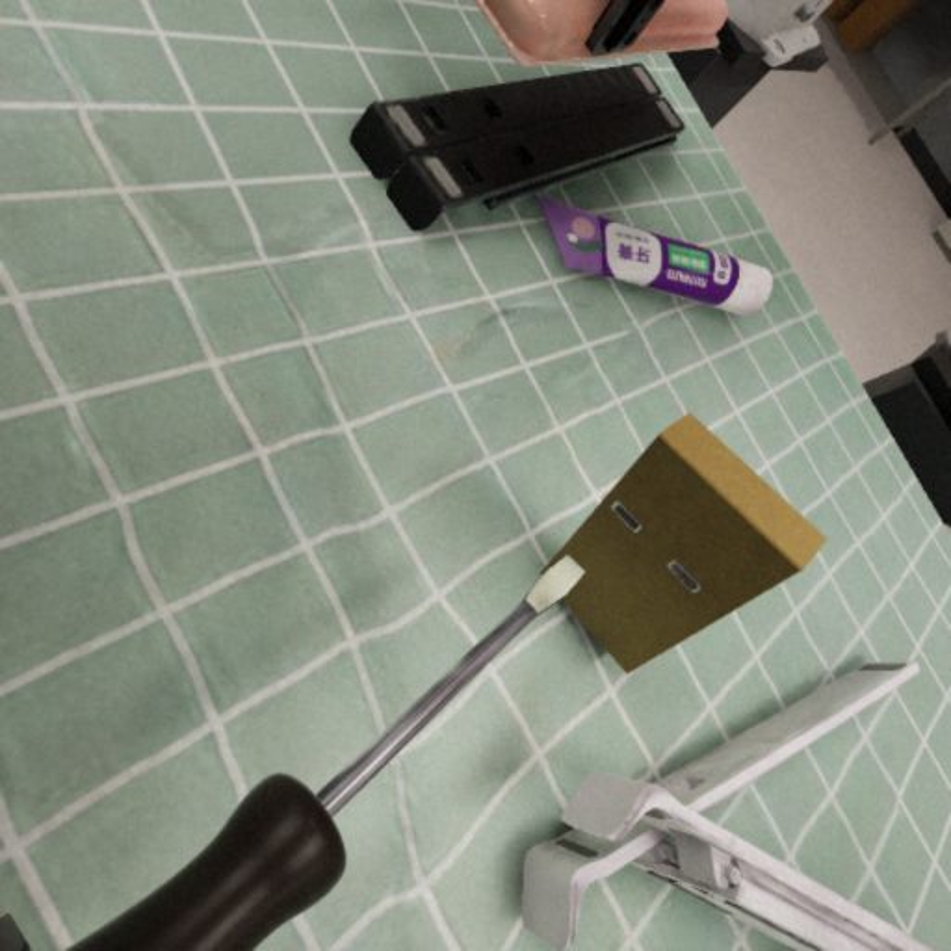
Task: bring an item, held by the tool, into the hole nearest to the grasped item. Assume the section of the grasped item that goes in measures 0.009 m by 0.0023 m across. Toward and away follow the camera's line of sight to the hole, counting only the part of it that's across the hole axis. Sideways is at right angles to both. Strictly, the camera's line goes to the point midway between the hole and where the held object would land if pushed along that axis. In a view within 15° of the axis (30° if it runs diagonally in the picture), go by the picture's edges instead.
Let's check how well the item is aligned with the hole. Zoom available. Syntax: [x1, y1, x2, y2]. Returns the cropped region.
[450, 440, 670, 660]
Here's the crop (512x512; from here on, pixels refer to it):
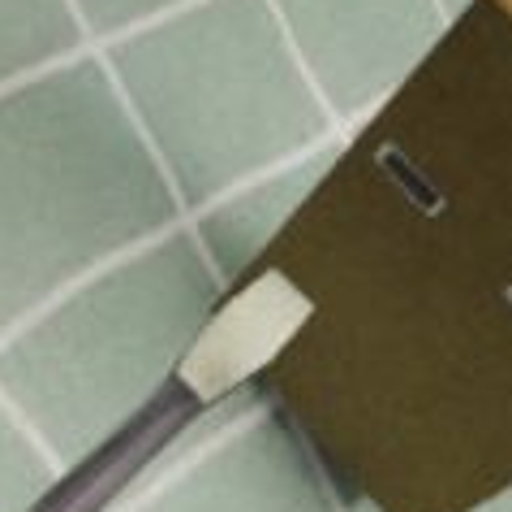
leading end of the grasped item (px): [292, 288]
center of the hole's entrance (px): [409, 179]
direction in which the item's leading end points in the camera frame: [0.64, -0.40, 0.66]
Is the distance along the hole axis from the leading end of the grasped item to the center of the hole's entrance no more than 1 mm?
no
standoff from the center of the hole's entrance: 33.2 mm
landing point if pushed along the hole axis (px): [428, 179]
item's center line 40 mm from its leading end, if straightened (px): [85, 455]
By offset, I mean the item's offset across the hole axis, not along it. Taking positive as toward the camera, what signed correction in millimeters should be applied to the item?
-3.2 mm
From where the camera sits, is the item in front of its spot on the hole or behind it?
in front
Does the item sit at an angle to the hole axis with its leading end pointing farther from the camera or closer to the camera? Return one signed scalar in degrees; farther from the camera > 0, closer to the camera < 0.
6.3
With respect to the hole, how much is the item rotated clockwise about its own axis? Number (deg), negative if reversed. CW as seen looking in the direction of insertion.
-2.1
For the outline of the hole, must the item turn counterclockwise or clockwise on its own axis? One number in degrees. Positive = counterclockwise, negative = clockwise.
-2.1
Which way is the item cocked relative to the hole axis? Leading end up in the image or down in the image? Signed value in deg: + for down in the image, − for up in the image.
-3.8
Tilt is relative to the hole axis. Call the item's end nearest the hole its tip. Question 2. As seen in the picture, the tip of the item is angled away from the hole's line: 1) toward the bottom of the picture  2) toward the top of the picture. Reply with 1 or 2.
2
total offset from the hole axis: 3.6 mm
